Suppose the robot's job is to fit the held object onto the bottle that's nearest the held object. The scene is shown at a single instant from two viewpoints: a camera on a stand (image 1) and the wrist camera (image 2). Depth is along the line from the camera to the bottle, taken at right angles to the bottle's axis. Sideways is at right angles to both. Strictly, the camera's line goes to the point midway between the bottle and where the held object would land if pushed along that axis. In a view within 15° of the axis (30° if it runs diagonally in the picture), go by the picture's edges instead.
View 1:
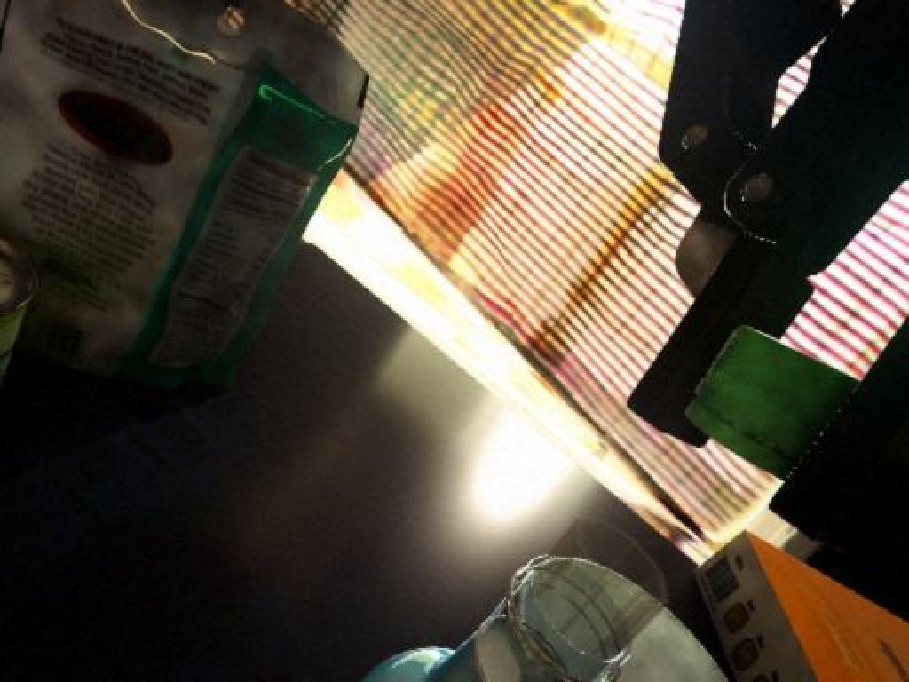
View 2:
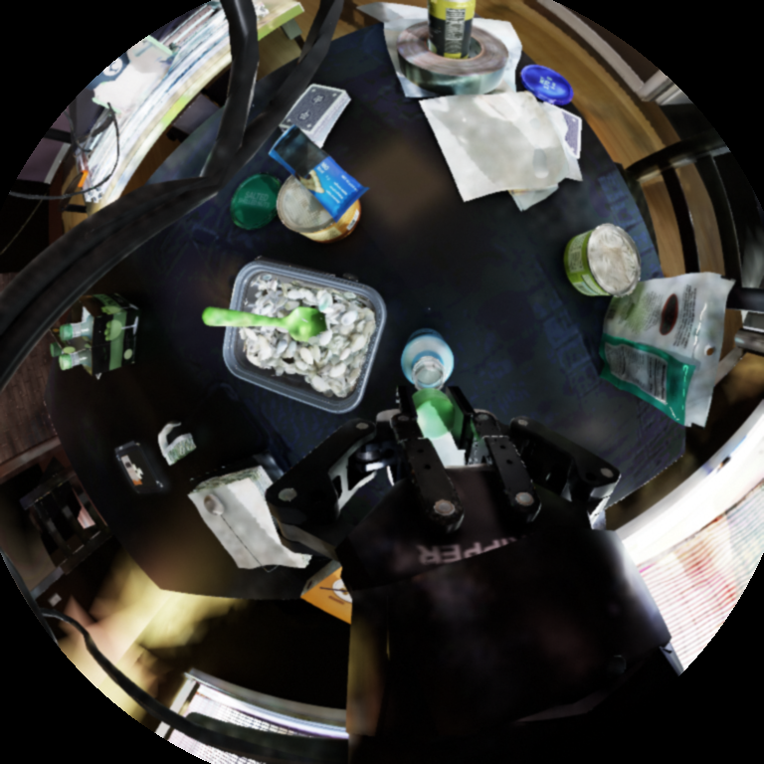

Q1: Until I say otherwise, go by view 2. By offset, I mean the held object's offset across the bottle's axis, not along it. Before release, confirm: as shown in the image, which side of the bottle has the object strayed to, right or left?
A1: Left
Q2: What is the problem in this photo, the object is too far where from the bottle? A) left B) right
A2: A
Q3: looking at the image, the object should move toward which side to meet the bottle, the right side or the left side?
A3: the right side
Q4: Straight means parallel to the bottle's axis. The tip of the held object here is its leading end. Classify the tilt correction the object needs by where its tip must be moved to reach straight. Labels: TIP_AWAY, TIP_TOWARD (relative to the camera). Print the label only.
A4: TIP_AWAY
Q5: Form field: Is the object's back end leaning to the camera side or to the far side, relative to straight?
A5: The back end leans 1.7° to the far side.
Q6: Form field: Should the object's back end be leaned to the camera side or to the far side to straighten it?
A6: The back end should be leaned 1.7° to the camera side.
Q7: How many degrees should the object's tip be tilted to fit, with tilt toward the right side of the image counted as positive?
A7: 9.2°
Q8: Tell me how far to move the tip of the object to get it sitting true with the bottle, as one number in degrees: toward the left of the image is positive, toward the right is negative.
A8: -9.2°
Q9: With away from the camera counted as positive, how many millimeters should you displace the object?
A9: -8 mm
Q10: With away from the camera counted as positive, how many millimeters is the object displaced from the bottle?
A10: 8 mm
